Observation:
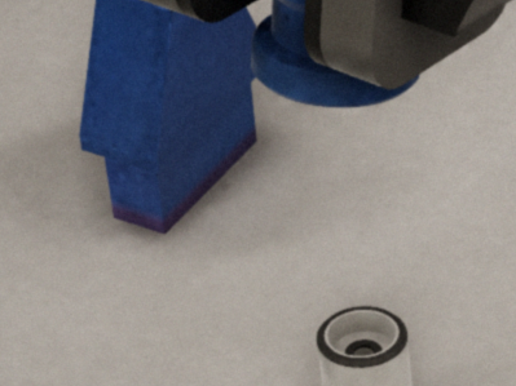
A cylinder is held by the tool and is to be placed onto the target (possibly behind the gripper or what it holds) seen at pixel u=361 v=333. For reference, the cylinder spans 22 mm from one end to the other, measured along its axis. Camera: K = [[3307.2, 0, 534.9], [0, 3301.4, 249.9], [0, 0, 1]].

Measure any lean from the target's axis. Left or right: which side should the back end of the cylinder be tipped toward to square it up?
Left
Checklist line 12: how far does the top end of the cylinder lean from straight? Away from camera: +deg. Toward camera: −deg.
7°
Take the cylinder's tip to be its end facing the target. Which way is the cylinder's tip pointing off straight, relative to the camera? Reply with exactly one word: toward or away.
toward
